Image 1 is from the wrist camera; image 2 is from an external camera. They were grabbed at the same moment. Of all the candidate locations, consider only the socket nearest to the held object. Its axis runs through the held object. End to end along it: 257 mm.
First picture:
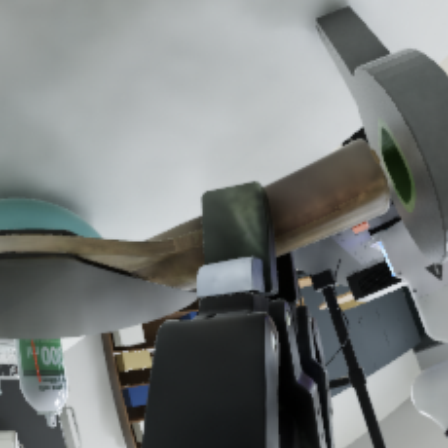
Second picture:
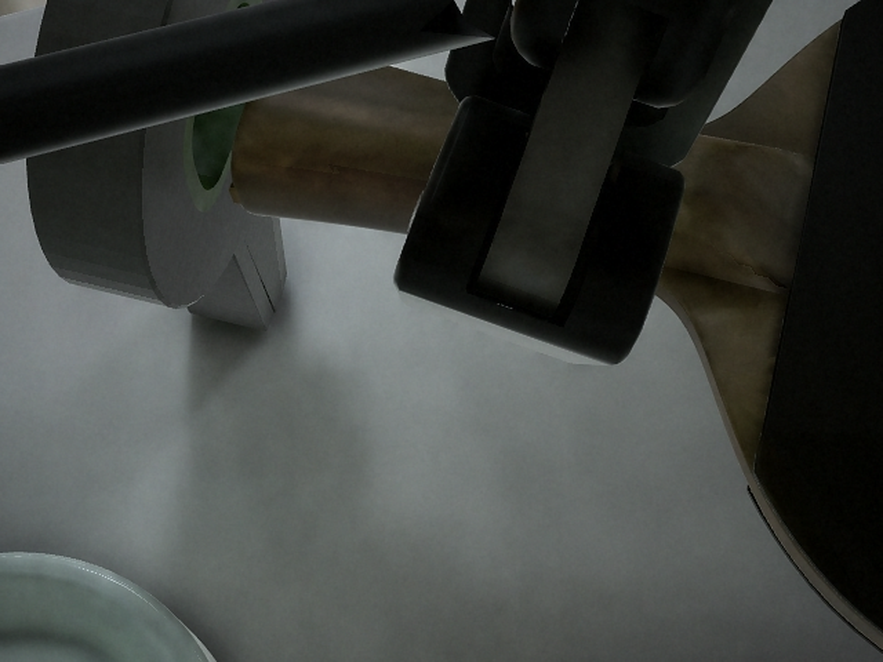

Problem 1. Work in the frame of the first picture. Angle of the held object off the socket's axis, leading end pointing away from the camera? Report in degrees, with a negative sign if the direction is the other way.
1.4
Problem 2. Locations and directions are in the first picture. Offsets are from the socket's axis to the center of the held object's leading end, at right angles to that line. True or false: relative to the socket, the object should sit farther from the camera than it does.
True
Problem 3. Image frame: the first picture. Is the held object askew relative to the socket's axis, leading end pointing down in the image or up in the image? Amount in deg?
1.8° up
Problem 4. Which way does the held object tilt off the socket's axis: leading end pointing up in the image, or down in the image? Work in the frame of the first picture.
up
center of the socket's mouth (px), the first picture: x=395, y=167
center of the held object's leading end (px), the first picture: x=377, y=174
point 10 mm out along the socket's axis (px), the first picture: x=372, y=177
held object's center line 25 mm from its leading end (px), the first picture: x=317, y=202
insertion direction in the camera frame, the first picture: [0.91, -0.38, -0.13]
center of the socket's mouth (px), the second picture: x=227, y=96
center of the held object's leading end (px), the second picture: x=260, y=122
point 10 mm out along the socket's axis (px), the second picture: x=277, y=107
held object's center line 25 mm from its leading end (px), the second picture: x=387, y=148
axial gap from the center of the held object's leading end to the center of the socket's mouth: 0.0085 m
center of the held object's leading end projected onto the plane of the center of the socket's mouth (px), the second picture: x=217, y=112
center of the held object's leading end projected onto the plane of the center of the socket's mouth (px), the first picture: x=397, y=166
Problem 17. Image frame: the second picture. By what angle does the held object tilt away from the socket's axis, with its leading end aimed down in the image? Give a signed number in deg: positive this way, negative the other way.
0.6
